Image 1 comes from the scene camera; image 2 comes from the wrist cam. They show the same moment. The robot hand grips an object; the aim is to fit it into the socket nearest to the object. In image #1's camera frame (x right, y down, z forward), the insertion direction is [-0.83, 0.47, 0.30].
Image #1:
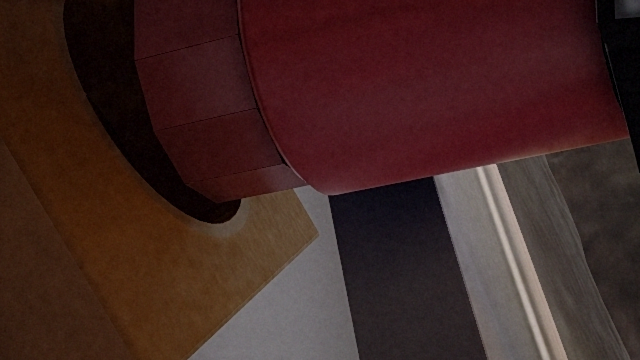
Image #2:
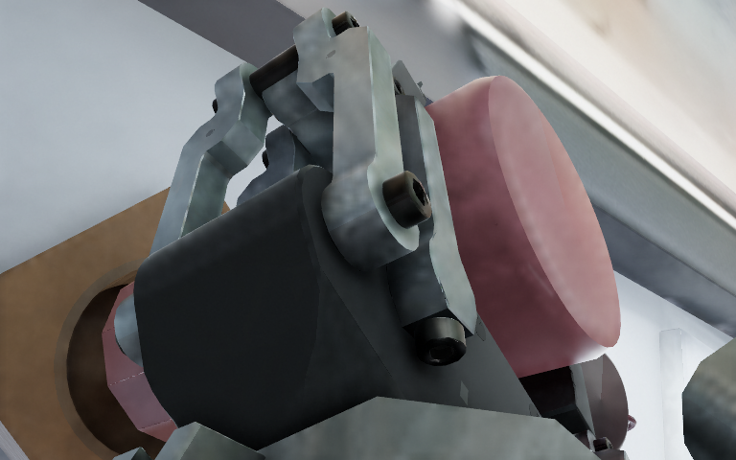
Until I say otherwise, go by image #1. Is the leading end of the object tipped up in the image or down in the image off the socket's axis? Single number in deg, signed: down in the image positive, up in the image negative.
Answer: -17

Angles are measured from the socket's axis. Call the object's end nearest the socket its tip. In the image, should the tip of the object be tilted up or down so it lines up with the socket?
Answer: down

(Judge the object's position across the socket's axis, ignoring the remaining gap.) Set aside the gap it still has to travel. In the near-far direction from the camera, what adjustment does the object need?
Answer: Move it nearer the camera.
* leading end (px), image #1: (198, 79)
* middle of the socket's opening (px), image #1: (159, 100)
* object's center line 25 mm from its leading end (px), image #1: (292, 57)
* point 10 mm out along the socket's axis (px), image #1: (192, 79)
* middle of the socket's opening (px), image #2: (173, 359)
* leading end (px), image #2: (186, 352)
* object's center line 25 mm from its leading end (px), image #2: (236, 332)
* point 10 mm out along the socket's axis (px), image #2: (184, 356)
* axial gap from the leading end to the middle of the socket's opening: 11 mm
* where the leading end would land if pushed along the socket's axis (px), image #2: (174, 356)
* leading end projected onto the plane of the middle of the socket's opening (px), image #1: (162, 102)

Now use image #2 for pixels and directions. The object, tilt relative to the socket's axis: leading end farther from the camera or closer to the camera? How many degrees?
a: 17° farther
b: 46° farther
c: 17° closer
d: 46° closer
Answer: c

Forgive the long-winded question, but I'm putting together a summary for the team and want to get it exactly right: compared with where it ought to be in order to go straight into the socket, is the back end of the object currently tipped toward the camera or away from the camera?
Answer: Away
